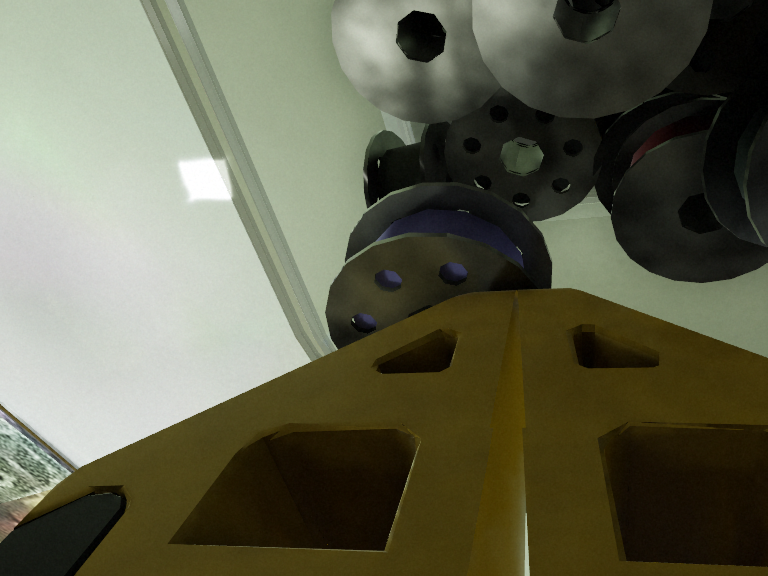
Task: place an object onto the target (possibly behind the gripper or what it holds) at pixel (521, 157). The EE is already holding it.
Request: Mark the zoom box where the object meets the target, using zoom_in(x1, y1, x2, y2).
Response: zoom_in(160, 0, 630, 470)
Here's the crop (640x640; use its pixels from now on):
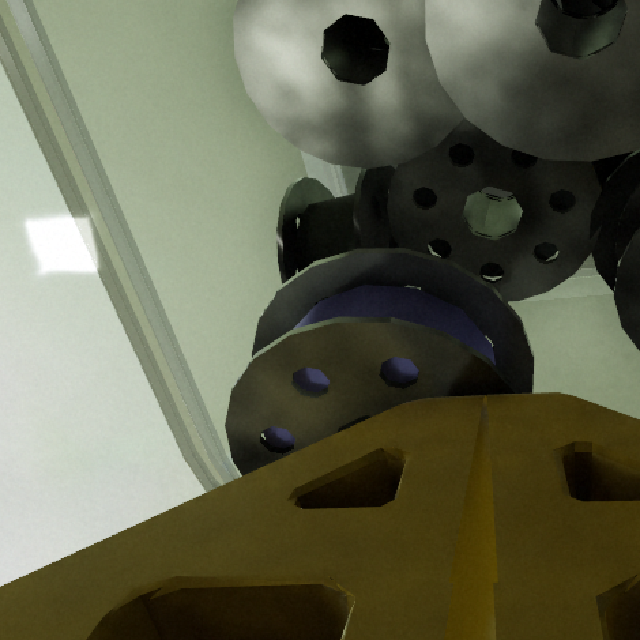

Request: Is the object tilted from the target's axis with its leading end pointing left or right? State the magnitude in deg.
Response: 4° left

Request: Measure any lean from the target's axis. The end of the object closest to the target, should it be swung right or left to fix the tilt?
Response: It should be swung right.

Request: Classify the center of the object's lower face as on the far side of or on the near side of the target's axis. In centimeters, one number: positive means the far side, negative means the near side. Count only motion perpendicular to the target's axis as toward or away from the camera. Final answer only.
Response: -0.21
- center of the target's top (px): [492, 214]
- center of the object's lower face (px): [390, 369]
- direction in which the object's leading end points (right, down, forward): [0.18, -0.63, 0.76]
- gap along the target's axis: 2.97 cm
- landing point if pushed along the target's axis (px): [449, 183]
